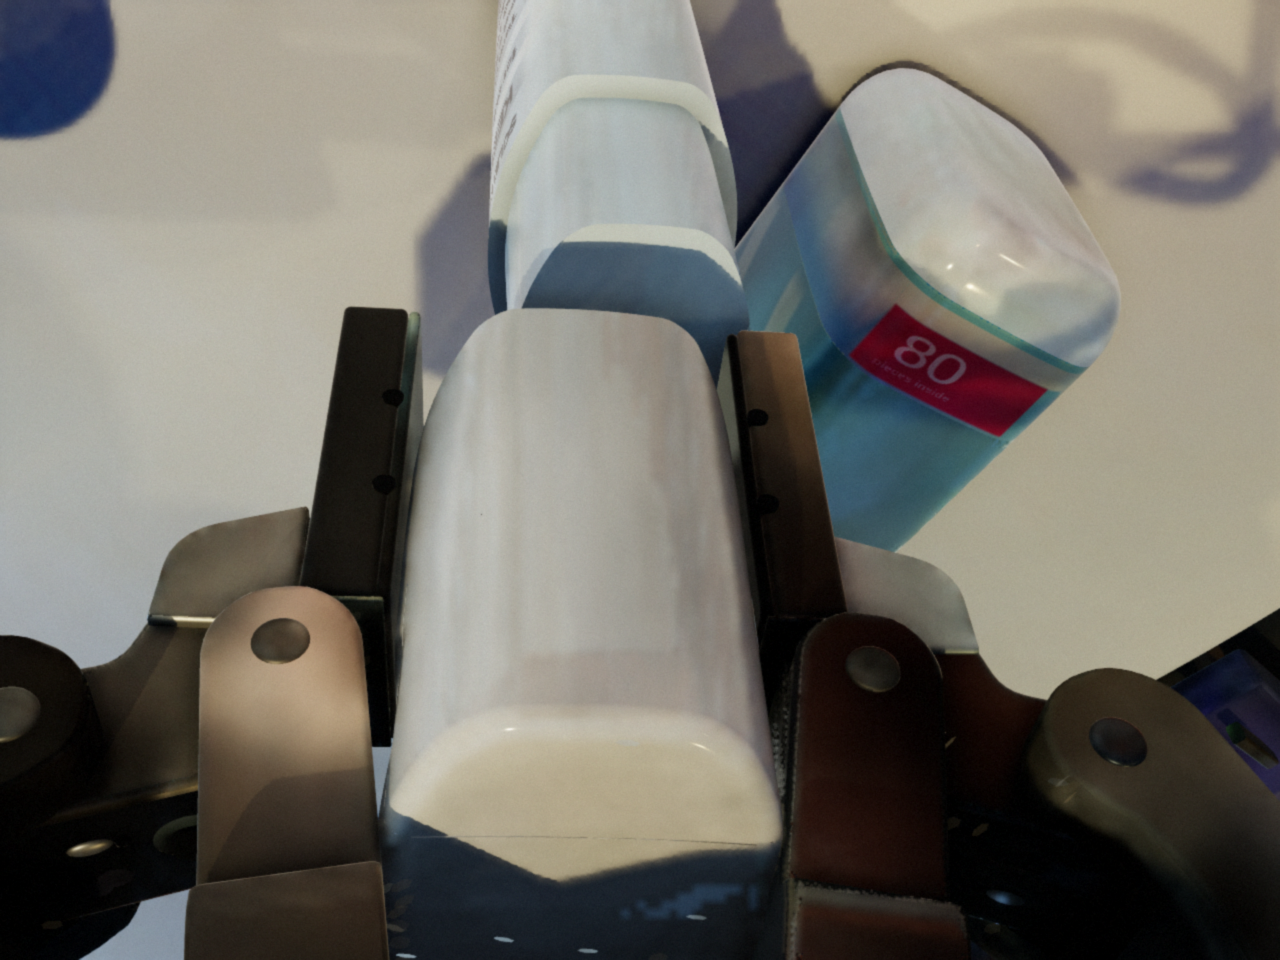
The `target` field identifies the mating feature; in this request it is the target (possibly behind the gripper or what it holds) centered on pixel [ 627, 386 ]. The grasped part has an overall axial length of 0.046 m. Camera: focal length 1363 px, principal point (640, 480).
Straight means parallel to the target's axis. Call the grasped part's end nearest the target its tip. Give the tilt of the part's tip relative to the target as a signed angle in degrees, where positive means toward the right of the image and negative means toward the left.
+1.6°
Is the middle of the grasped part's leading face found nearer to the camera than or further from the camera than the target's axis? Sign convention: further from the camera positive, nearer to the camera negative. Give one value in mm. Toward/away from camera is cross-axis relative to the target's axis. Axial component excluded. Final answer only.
-0.6
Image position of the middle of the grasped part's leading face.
(570, 500)
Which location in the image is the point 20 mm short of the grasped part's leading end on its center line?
(572, 658)
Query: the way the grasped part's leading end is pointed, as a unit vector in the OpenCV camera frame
[-0.05, -0.67, 0.74]
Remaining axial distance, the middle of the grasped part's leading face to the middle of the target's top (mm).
17.9 mm
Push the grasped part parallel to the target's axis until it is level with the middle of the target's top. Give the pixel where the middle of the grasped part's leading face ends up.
(564, 386)
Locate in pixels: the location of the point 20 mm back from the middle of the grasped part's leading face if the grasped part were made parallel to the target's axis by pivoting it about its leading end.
(579, 658)
